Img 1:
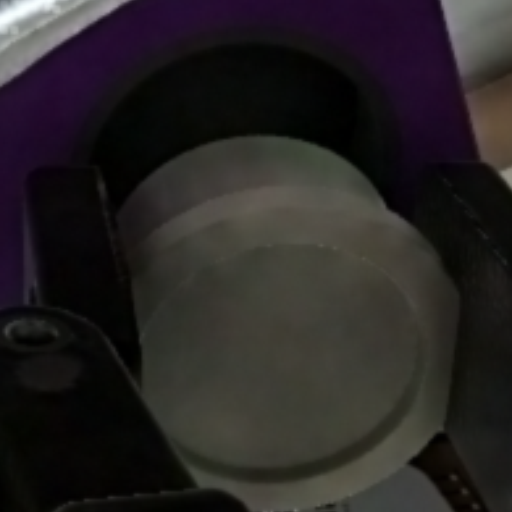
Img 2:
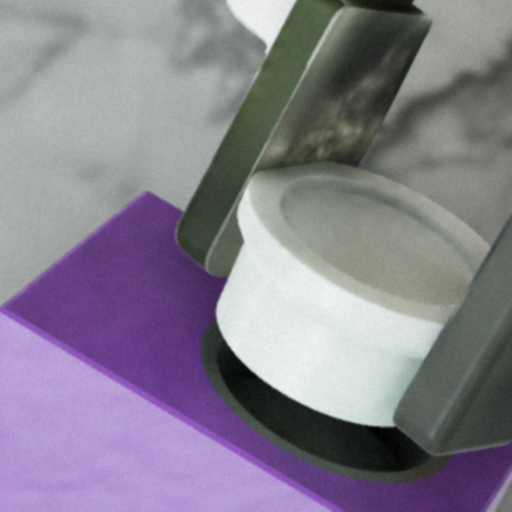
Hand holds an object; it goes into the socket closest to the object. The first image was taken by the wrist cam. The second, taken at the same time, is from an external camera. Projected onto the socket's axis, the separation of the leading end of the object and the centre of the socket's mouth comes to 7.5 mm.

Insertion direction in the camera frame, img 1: [-0.05, -0.46, 0.88]
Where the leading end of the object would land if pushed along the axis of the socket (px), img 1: (233, 217)
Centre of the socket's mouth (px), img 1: (235, 173)
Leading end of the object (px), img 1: (247, 261)
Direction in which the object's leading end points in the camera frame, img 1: [-0.03, -0.44, 0.90]
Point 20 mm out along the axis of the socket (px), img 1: (277, 294)
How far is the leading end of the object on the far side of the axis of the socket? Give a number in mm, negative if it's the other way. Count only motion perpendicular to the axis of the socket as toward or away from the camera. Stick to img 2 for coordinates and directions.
-5
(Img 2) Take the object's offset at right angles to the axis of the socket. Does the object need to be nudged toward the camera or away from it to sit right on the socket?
Away from it
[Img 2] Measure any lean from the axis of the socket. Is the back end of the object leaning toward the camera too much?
No
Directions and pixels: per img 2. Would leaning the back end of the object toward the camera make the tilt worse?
No
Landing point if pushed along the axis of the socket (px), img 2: (302, 401)
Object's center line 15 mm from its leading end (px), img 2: (376, 251)
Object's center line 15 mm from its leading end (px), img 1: (276, 355)
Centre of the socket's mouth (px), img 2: (329, 391)
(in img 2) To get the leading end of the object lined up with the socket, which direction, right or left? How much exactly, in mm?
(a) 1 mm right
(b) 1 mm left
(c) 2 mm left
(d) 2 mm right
d
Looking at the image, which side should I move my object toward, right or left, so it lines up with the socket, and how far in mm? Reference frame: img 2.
Right, 2 mm
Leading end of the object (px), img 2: (326, 352)
